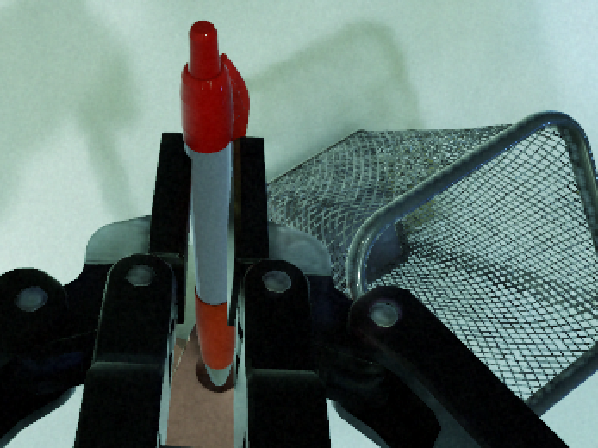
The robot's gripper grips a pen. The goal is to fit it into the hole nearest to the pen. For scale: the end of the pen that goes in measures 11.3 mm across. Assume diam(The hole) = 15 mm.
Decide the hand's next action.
Swing the pen's tail end 12° to the right and 9° toward the bottom of the picture, pivoting on its leading end. Move the pen 4 mm toward the top of the picture. Then push it straight in.
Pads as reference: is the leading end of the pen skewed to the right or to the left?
Right
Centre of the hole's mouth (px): (218, 370)
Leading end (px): (219, 380)
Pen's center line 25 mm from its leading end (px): (217, 343)
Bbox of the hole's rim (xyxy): [195, 348, 239, 392]
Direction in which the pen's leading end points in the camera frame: [0.03, 0.65, 0.76]
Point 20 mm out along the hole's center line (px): (229, 350)
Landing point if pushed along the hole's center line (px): (218, 381)
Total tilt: 15°
